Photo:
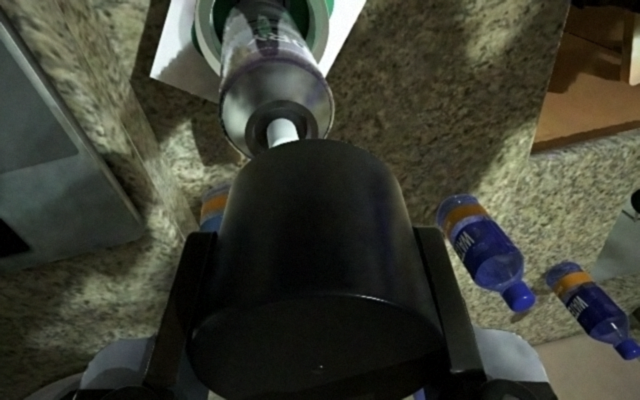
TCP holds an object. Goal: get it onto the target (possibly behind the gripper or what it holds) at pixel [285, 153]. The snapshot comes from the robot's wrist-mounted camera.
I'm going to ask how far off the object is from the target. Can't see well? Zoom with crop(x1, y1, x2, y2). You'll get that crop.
crop(200, 110, 460, 370)
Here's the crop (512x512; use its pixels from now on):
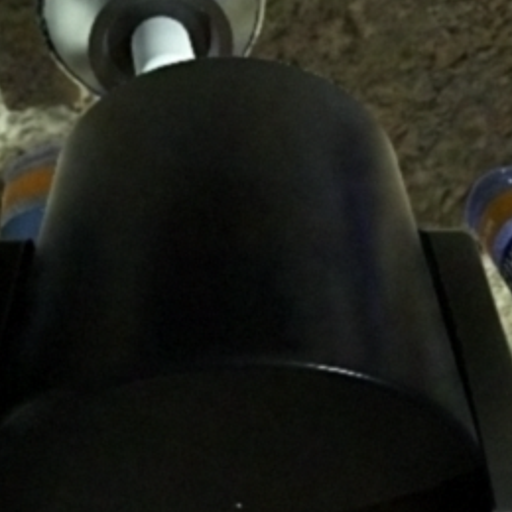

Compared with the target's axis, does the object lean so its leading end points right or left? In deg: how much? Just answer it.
10° right

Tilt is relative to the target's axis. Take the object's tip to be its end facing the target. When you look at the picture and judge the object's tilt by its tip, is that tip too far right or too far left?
The tip is too far right.

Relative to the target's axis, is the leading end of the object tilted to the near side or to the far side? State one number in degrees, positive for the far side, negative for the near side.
-1

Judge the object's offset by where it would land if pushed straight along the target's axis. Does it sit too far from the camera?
No.

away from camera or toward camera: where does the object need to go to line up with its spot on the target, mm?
away from camera, 1 mm

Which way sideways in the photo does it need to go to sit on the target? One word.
left

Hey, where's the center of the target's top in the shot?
[169, 85]

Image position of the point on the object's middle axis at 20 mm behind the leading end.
[229, 306]

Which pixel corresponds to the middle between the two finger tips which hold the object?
[228, 264]

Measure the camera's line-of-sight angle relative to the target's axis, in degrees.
32

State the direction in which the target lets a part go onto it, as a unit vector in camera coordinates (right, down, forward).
[-0.18, -0.62, 0.77]

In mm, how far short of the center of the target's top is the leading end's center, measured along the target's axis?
38 mm

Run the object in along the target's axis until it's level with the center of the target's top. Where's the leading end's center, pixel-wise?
[194, 74]

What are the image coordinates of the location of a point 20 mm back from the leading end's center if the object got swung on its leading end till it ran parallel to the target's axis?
[254, 300]
